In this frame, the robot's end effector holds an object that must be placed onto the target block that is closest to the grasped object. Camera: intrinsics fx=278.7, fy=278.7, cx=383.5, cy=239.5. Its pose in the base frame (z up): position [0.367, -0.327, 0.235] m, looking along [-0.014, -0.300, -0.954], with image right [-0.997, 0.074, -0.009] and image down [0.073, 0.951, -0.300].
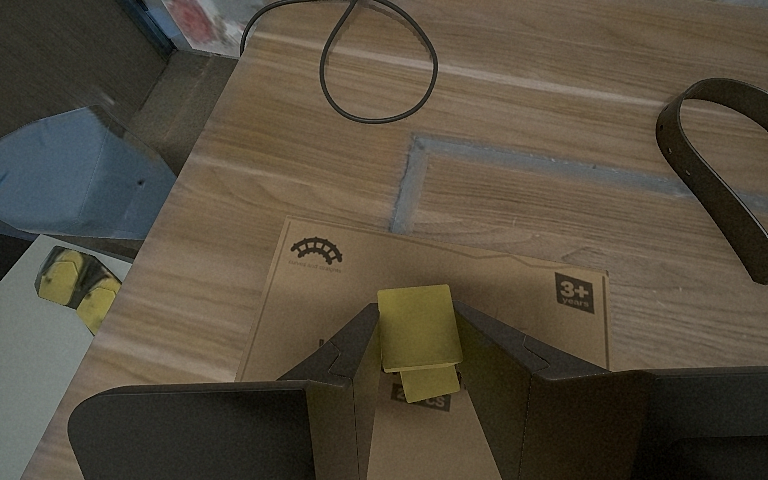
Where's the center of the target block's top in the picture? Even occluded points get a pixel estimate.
(427, 367)
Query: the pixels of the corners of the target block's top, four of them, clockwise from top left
(394, 345), (446, 333), (461, 391), (407, 404)
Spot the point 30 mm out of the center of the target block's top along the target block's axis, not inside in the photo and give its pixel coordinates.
(439, 378)
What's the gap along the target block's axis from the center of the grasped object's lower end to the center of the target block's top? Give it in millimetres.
Hard to tell when looking along the axis: probably 19 to 34 mm. A look from the side would settle it.
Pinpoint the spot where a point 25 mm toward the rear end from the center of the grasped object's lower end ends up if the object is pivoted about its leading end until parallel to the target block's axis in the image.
(419, 338)
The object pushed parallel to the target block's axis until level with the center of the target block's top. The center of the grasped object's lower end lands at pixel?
(408, 334)
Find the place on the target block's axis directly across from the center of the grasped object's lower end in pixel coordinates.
(435, 375)
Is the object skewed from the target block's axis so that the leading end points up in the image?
No
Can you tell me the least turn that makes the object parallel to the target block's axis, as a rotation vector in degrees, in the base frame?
[-10, 0, 0]
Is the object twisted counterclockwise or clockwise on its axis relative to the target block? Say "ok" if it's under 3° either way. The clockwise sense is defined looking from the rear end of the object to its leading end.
Clockwise
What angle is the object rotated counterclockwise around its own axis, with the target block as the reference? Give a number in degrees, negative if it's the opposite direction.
-7
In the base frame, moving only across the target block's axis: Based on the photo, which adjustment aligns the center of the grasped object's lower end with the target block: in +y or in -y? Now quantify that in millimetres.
+y, 15.3 mm
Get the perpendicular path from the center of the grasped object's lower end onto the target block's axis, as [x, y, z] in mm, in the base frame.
[-7.4, 15.3, 0.0]
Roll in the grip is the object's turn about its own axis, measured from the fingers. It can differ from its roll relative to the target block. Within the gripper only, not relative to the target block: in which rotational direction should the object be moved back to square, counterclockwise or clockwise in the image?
Clockwise
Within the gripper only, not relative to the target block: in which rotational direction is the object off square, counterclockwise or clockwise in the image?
Counterclockwise
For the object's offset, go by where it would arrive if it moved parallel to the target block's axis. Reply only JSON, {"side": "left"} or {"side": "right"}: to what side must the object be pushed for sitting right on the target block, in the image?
{"side": "right"}
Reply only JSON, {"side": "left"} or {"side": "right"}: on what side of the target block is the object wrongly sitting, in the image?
{"side": "left"}
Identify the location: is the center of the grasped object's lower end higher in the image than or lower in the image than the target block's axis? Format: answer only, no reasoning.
Higher
